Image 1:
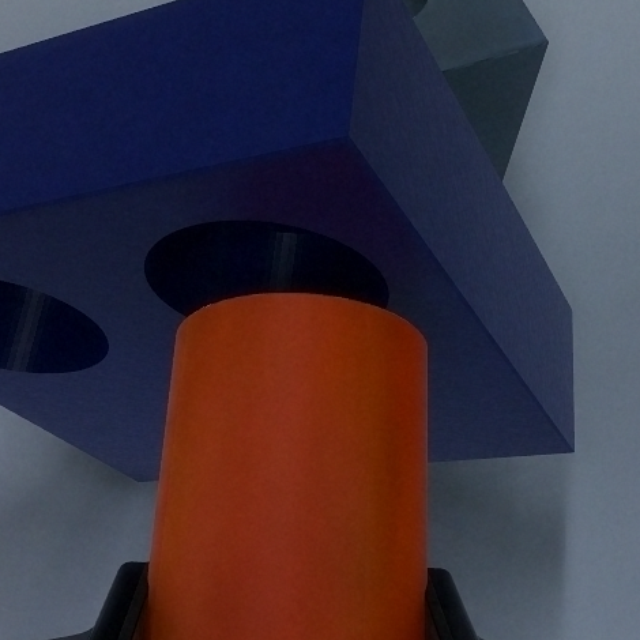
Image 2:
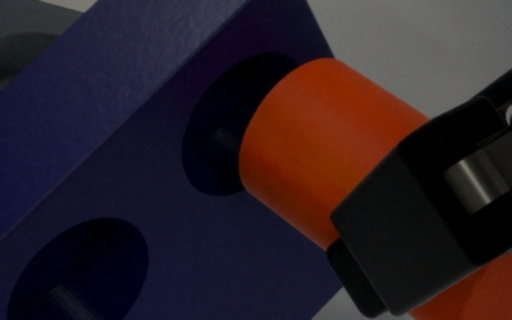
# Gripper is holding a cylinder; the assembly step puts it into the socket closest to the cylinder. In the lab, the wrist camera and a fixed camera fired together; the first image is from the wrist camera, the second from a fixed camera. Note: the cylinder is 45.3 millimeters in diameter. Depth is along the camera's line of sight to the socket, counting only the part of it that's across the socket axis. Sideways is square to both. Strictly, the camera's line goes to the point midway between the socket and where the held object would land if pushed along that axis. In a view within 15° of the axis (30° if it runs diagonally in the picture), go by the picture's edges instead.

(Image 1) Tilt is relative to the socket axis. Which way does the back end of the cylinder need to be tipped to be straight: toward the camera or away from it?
The back end needs to be tipped toward the camera.

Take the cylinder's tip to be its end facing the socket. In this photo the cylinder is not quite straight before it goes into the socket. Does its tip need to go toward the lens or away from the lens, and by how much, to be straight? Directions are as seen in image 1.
Away from the lens, 3°

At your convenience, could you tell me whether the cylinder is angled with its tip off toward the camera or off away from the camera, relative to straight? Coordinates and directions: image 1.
Toward

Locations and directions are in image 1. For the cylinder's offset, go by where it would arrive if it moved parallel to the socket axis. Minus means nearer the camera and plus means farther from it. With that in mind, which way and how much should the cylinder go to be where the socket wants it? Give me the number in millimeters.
+3.1 mm

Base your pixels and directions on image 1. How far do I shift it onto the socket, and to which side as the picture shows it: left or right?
8.0 mm to the left

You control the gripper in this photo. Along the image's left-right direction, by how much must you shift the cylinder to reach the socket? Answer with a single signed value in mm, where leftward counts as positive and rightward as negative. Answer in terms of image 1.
+8.0 mm

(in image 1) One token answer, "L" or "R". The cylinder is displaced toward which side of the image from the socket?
R

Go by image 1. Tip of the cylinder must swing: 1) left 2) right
2

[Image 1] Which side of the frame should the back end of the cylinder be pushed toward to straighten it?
Left
